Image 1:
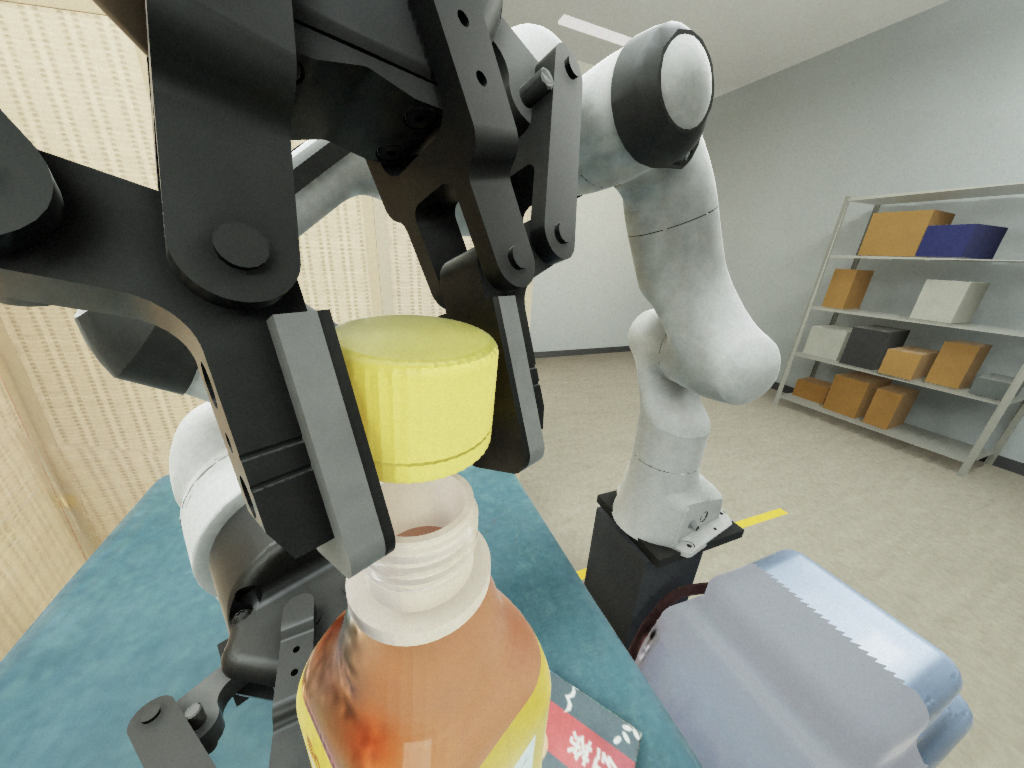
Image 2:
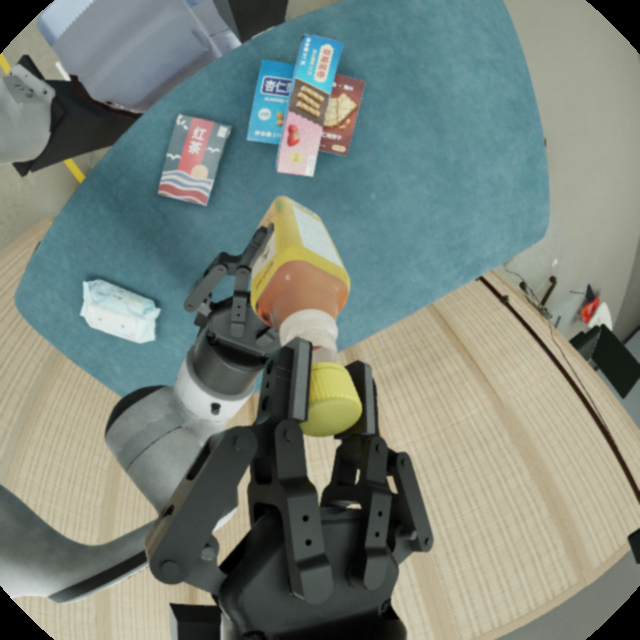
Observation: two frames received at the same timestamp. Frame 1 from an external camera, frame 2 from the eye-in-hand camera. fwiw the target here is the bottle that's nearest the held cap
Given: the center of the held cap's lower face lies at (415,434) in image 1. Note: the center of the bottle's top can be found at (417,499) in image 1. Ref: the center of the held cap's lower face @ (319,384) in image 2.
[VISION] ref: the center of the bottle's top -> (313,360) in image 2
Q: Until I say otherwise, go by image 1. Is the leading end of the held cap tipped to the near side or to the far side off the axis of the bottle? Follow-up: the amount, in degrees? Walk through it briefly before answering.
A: Leading end at (415,434)
20 mm back along its center line: (414,341)
If it were straight, that would be at (409,338)
The difference has a component of 2.1 px to the near side
At about 1.32 px/mm, that's 2.1 / 1.32 = 1.6 mm
Its tail end leans asin(1.6 / 20) = 5° that way, so its leading end points to the far side
Answer: 5° to the far side
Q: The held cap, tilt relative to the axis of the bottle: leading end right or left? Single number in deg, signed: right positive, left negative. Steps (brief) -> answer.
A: Leading end at (415,434)
20 mm back along its center line: (414,341)
If it were straight, that would be at (409,338)
The difference has a component of 5.1 px right
At about 5.69 px/mm, that's 5.1 / 5.69 = 0.9 mm
Its tail end leans asin(0.9 / 20) = 3° that way, so its leading end points left
Answer: -3
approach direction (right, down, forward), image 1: [-0.05, 0.93, 0.36]
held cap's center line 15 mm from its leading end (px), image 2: (326,408)
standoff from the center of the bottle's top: 16.4 mm
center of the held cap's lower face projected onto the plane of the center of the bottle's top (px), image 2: (313,360)
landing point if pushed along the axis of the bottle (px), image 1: (419,499)
